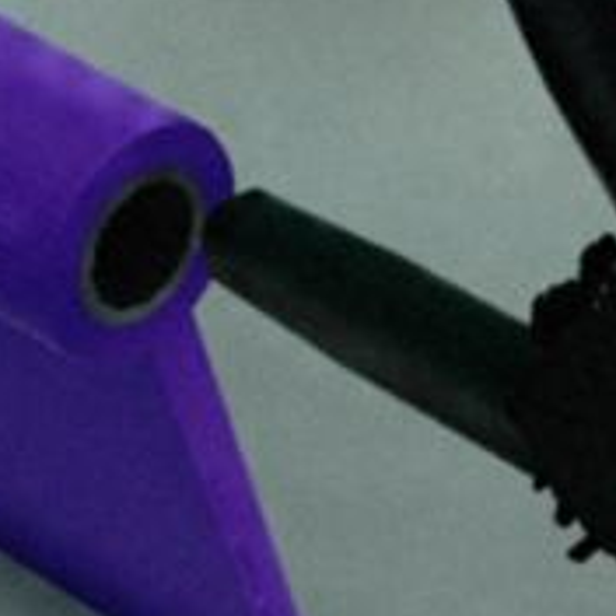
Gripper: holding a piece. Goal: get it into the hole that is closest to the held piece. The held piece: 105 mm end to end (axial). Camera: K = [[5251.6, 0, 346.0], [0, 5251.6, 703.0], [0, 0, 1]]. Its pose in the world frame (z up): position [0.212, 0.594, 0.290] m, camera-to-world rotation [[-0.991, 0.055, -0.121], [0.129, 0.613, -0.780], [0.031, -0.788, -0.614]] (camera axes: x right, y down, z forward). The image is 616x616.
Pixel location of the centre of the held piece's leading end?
(215,221)
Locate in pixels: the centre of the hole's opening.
(143,245)
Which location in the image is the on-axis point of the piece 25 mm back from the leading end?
(474,366)
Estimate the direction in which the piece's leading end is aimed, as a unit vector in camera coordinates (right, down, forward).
[-0.82, -0.48, 0.32]
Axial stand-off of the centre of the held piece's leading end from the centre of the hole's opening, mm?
2.8 mm
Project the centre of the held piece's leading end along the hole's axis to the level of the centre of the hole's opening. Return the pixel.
(190,207)
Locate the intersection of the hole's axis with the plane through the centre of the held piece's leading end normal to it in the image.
(167,259)
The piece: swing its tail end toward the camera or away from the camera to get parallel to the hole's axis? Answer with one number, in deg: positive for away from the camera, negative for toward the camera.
-14
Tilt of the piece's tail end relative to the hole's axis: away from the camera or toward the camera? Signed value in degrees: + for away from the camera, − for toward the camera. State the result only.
14
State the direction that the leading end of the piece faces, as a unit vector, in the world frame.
[0.74, -0.65, 0.16]
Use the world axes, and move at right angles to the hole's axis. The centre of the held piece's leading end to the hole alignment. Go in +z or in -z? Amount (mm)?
-z, 1.2 mm
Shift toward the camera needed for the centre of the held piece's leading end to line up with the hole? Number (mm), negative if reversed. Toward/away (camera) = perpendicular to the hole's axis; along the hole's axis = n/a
3.1
